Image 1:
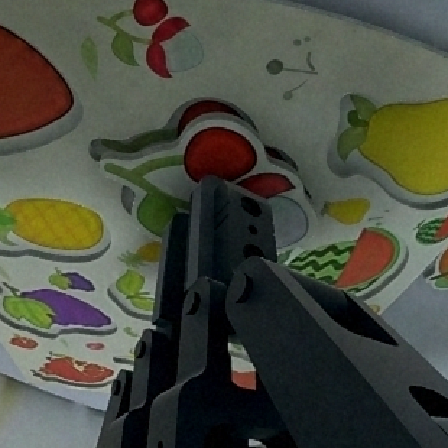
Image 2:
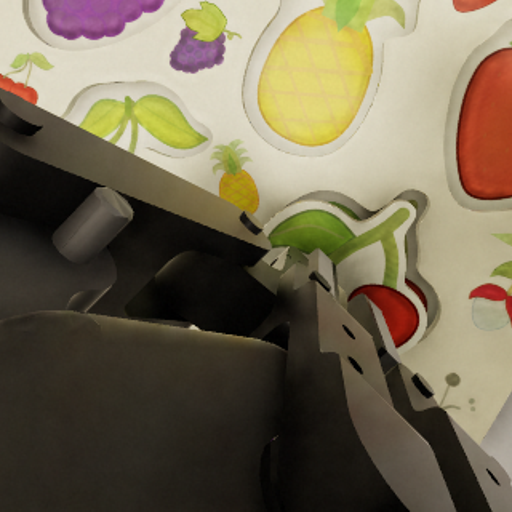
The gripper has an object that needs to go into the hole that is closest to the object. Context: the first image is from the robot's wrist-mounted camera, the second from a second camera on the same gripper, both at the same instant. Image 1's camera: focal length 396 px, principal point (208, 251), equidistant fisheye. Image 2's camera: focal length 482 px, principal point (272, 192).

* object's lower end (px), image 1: (215, 199)
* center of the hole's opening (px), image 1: (207, 188)
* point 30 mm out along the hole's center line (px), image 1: (207, 264)
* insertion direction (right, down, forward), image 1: [0.00, -0.79, 0.61]
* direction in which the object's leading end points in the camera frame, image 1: [-0.01, -0.80, 0.60]
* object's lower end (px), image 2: (314, 292)
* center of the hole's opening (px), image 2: (327, 286)
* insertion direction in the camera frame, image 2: [0.10, -0.14, 0.99]
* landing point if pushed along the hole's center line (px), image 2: (314, 291)
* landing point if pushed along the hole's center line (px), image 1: (215, 196)
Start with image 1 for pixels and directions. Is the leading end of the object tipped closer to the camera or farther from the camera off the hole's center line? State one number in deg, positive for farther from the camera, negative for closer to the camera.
-1
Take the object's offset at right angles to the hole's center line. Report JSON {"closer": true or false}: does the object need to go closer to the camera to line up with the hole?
{"closer": true}
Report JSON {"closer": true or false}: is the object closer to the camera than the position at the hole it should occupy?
{"closer": false}
